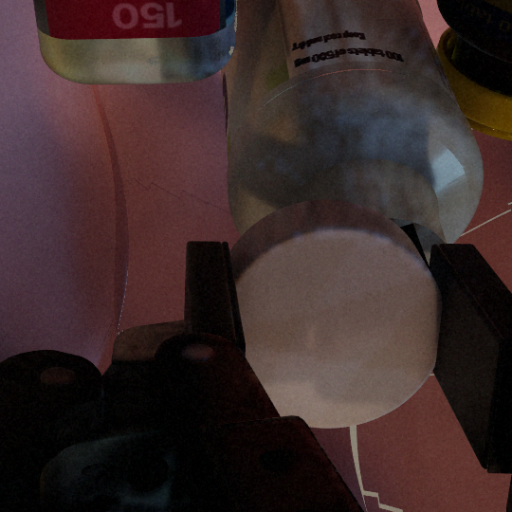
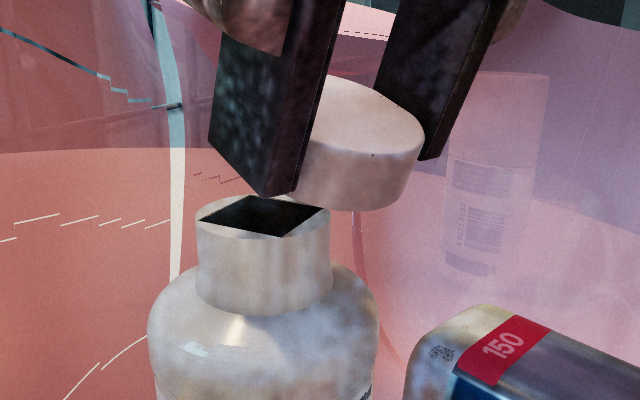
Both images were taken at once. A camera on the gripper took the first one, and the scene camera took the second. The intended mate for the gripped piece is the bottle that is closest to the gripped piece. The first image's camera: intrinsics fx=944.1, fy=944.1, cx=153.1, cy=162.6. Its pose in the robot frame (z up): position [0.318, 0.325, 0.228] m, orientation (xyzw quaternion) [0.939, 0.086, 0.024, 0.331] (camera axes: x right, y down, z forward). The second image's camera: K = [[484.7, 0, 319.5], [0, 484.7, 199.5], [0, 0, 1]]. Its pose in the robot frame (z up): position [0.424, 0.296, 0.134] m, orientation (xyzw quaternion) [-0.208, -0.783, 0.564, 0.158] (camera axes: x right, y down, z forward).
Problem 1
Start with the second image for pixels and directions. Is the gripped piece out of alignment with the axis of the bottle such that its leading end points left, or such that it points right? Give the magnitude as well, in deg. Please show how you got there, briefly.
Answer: Leading end at (322, 159)
10 mm back along its center line: (334, 119)
If it were straight, that would be at (323, 115)
The difference has a component of 10.6 px right
At about 4.6 px/mm, that's 10.6 / 4.6 = 2.3 mm
Its rear end leans asin(2.3 / 10) = 13° that way, so its leading end points left
Final answer: 13° left
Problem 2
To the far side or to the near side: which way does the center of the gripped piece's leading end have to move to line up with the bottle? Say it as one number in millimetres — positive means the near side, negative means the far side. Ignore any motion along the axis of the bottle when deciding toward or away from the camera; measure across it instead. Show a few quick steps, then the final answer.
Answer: The second image: leading end at (322, 159), bottle at (263, 213)
The first image: leading end at (321, 298), bottle at (373, 275)
Let g be the gap along the axis, d the offset away from the second image's camera, and s the offset to the right in the second image
s ≈ 13.4 mm
In the second image it looks 11.8 mm out along the axis: 0.94 g + 0.34 d - 0.02 s = 11.8
In the first image it looks -10.1 mm across the axis (right is positive): -0.82 d - 0.58 s = -10.1
Solving: g = 11.8 mm, d = 2.8 mm
Final answer: 2.8
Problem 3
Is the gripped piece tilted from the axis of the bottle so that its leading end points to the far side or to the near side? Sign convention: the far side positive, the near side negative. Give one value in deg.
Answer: 16
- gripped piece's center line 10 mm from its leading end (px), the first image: (329, 323)
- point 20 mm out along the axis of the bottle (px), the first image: (392, 354)
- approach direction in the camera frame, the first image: [0.01, -0.63, 0.78]
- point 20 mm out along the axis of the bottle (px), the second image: (261, 125)
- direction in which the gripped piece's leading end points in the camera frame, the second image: [-0.26, 0.80, 0.54]
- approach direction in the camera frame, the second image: [-0.01, 0.95, 0.31]
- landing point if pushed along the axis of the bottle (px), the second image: (322, 208)
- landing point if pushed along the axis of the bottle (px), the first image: (313, 253)
